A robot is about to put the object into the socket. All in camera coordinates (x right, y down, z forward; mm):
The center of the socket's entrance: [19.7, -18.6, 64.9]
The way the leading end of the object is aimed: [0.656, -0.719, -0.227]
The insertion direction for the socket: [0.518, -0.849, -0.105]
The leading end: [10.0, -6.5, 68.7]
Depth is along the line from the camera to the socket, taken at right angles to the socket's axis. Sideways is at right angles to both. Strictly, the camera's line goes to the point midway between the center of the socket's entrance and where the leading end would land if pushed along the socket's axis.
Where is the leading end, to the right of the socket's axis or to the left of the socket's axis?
left
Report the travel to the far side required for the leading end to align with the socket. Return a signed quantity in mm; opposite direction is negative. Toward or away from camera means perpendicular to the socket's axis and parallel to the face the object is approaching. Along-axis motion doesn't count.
-2
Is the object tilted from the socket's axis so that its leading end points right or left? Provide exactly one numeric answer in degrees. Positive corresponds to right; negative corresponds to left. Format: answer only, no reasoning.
+11.3
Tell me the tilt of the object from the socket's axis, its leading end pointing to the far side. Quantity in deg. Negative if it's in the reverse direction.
-6.4
